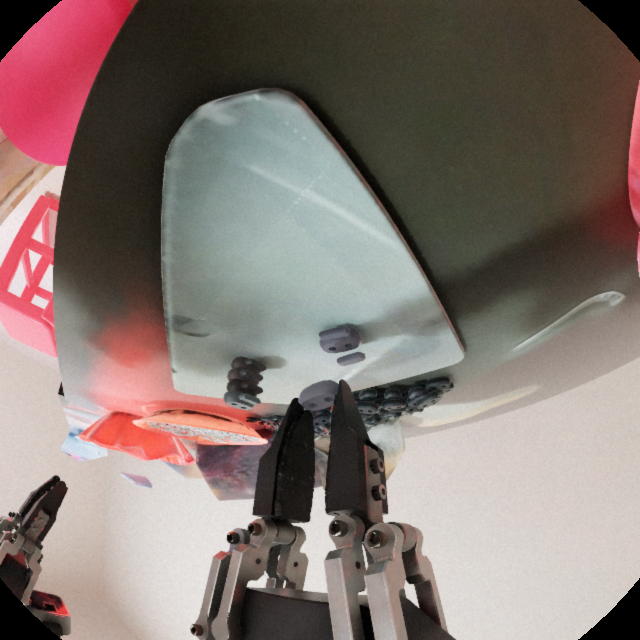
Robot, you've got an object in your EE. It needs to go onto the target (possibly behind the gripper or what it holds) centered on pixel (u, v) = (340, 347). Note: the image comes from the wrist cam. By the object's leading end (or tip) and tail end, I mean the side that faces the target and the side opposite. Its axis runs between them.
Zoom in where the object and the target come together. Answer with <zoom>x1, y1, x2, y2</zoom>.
<zoom>230, 280, 390, 440</zoom>
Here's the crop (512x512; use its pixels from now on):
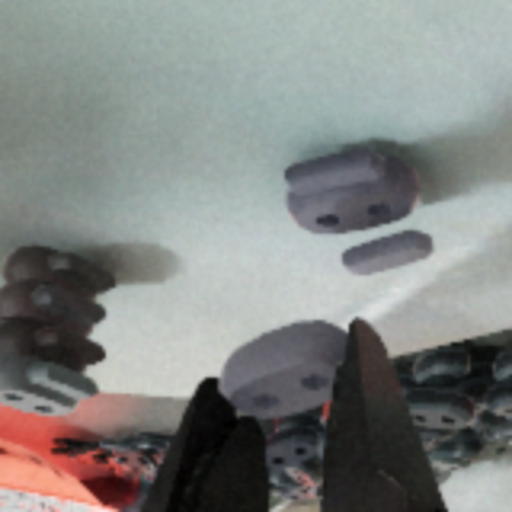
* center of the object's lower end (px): (289, 350)
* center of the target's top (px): (353, 214)
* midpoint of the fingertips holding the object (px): (289, 351)
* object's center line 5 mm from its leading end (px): (289, 379)
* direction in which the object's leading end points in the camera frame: [0.00, -0.69, 0.72]
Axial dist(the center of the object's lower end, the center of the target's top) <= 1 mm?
no
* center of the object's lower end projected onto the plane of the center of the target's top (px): (287, 213)
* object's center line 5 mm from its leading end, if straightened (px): (290, 382)
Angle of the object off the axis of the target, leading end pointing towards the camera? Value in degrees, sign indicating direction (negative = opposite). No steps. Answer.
-14
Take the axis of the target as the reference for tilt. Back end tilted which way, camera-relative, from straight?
Toward the camera.
